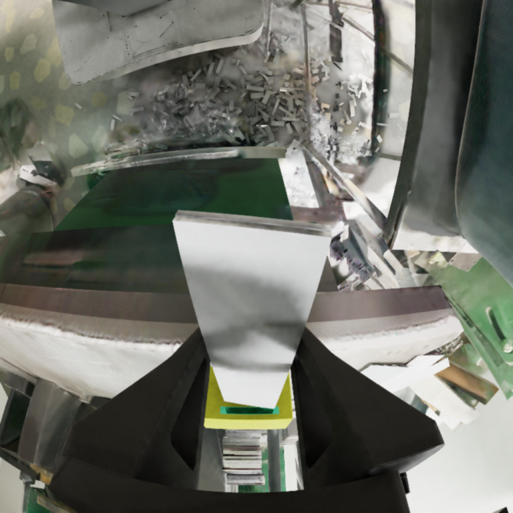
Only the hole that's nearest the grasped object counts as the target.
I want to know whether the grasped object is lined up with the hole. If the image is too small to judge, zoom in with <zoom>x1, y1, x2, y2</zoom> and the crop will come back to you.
<zoom>170, 280, 340, 450</zoom>
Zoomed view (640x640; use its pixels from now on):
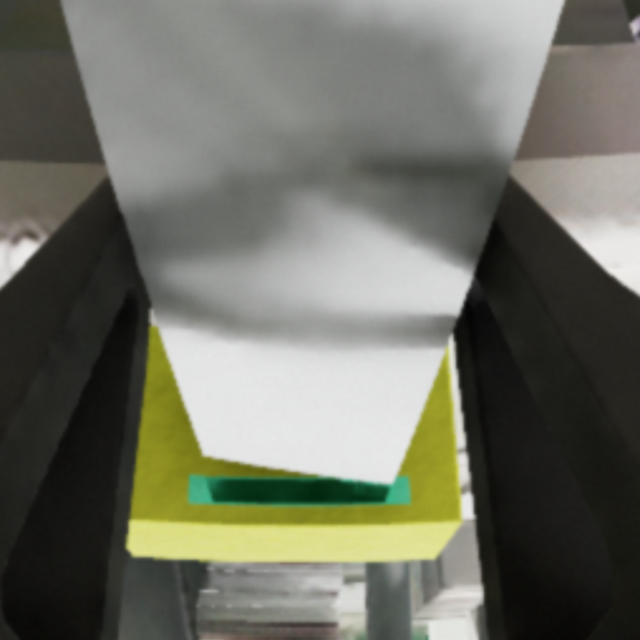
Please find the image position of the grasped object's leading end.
(298, 462)
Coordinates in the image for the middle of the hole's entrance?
(299, 491)
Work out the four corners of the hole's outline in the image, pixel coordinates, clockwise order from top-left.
(204, 477), (394, 478), (395, 502), (203, 501)
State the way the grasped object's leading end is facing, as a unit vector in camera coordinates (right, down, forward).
[-0.02, 0.73, 0.68]
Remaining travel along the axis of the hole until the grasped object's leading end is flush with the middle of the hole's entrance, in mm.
Unclear when looking along the axis: roughly 0 to 19 mm. A look from the side would settle it.
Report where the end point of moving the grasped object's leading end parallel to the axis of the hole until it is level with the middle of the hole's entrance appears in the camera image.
(299, 473)
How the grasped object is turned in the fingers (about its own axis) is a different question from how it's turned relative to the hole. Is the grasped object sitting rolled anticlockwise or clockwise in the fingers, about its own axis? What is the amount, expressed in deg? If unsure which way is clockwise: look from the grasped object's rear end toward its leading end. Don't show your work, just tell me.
clockwise, 9°
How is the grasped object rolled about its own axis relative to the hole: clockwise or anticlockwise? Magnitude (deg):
clockwise, 9°
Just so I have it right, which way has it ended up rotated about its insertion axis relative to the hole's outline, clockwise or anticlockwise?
Clockwise
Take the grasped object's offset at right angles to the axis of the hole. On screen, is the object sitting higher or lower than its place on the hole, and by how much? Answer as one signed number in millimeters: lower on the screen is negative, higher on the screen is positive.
+3.9 mm
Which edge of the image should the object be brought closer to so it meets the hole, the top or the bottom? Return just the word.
bottom
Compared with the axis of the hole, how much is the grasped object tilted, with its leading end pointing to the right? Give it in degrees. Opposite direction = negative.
0
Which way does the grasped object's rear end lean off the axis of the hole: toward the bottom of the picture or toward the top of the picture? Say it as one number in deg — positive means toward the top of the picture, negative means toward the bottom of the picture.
-1
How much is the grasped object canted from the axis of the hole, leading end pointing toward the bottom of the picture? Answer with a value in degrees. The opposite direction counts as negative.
-1
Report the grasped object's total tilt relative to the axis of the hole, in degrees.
1°
